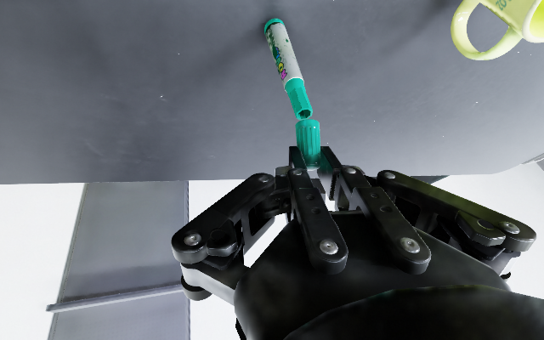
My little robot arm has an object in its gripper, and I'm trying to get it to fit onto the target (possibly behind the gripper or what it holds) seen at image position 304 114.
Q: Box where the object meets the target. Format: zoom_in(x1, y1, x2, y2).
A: zoom_in(250, 90, 360, 200)
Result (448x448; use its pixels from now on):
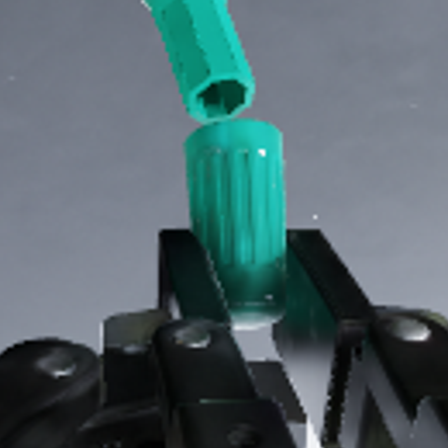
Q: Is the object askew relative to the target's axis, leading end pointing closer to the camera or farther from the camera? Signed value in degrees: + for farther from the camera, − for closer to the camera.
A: -11.8
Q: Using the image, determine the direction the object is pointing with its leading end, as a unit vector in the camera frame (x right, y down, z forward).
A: [-0.02, -0.97, 0.25]
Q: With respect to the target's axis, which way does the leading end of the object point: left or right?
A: Right
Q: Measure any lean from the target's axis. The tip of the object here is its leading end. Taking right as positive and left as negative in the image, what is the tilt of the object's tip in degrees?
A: 14.1°
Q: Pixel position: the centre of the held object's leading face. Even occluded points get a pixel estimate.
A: [231, 140]
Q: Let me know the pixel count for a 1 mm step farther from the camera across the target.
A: 3.7
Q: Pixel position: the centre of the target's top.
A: [220, 99]
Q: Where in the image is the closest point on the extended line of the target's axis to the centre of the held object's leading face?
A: [234, 136]
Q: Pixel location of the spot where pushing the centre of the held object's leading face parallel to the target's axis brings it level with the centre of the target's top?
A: [218, 102]
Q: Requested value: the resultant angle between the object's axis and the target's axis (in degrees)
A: 18.3°
